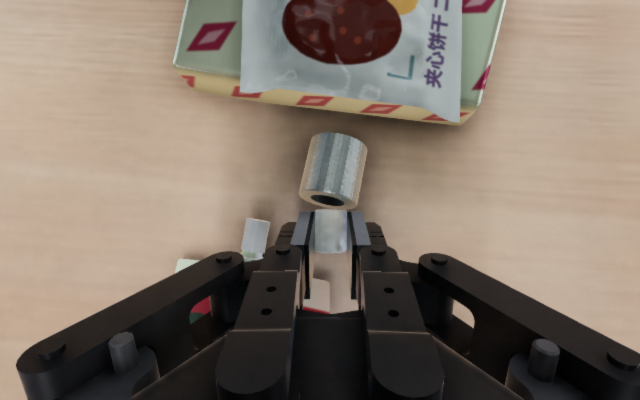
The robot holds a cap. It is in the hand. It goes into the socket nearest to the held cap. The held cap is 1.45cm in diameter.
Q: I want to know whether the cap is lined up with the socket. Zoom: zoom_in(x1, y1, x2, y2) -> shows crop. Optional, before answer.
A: zoom_in(280, 190, 380, 290)
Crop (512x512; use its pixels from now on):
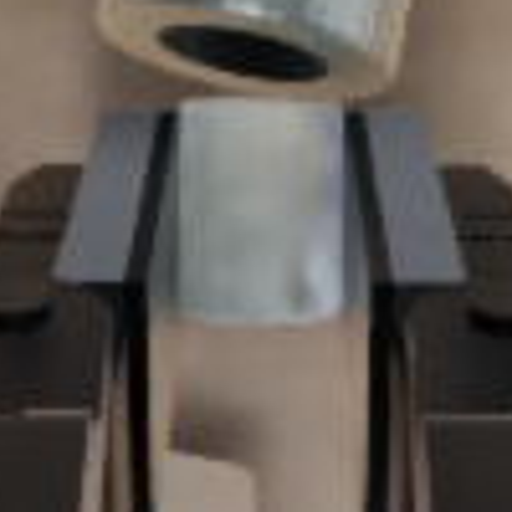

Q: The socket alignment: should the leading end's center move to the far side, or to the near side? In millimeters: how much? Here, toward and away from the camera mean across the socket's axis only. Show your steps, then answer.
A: Leading end at [260, 101], socket at [243, 54]
Gap along the axis ≈ 3.4 mm
Pushed straight in, it lands at [267, 64]
Its miss has a component of 4.6 px to the far side
Scale that way ≈ 2.86 px/mm
Offset = 4.6 / 2.86 = 1.6 mm
=> Near side, 1.6 mm

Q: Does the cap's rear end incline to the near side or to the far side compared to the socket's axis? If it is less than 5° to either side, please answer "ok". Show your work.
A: If it were straight, the cap would be seen about 77° from end-on
It's seen about 92° from end-on
Its rear end leans 92 - 77 = 15° to the far side, so its leading end points to the near side
=> Far side

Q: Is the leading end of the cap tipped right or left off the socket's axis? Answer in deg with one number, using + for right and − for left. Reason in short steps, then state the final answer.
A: Leading end at [260, 101]
10 mm back along its center line: [259, 214]
If it were straight, that would be at [237, 211]
The difference has a component of 22.4 px right
At about 11.47 px/mm, that's 22.4 / 11.47 = 2.0 mm
Its rear end leans asin(2.0 / 10) = 12° that way, so its leading end points left
=> -12

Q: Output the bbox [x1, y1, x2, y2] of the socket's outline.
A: [156, 25, 330, 82]

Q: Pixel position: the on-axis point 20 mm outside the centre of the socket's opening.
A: [196, 277]

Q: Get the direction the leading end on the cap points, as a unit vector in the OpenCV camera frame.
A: [0.01, -1.00, 0.00]
